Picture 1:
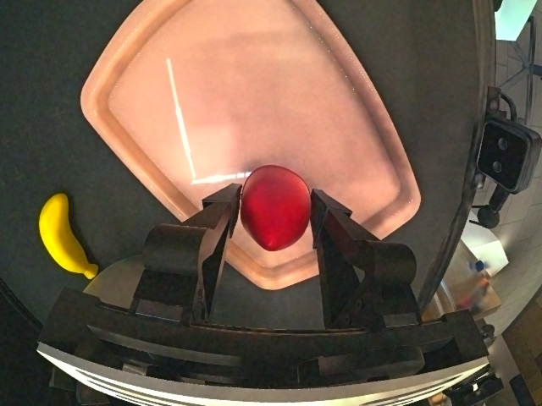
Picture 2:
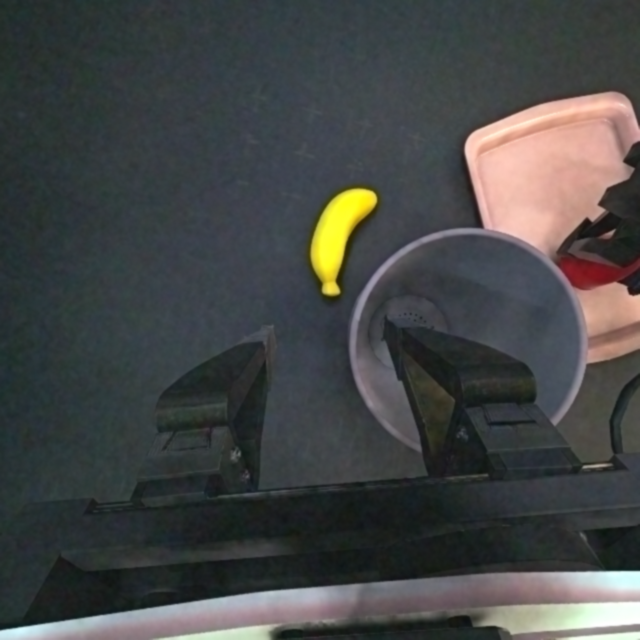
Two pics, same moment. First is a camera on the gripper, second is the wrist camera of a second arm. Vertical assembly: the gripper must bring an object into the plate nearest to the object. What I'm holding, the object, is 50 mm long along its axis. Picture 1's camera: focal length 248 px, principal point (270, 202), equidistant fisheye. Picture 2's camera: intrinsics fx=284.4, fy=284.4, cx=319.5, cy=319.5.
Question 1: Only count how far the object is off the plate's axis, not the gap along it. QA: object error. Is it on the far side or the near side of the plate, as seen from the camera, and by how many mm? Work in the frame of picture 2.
Near side, 11.4 mm
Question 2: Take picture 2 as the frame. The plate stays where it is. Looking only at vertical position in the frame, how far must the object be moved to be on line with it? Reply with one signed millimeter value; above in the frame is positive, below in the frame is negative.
+29.3 mm
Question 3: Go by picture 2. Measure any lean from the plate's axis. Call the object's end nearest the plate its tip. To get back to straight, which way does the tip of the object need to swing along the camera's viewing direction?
Away from the camera
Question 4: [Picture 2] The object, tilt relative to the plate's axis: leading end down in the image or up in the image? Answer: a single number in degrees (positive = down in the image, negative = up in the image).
5
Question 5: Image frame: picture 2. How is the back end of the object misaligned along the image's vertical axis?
Tilted up
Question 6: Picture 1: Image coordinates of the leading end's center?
(274, 198)
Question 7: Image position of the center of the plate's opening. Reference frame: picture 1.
(260, 146)
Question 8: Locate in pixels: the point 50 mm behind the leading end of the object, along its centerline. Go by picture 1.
(276, 245)
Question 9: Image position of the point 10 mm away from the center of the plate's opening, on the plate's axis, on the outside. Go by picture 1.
(259, 152)
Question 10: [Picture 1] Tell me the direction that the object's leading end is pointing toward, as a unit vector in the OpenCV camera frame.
[-0.01, -0.42, 0.91]
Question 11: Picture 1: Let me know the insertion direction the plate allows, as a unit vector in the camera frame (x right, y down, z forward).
[0.00, -0.52, 0.85]
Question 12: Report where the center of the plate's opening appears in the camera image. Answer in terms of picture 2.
(579, 230)
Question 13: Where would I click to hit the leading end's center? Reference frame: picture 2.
(581, 265)
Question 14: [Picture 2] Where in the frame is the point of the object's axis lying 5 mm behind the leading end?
(587, 263)
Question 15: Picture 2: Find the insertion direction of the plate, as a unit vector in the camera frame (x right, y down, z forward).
[0.01, -0.01, 1.00]
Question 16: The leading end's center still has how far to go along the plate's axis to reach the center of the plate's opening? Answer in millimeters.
6.2 mm
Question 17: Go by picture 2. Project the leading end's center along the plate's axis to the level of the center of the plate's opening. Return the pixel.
(575, 266)
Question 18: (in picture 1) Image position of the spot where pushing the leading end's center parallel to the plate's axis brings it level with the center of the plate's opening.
(274, 193)
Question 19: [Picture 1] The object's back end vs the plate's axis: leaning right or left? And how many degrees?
0 degrees
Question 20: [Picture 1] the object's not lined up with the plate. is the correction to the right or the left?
to the left
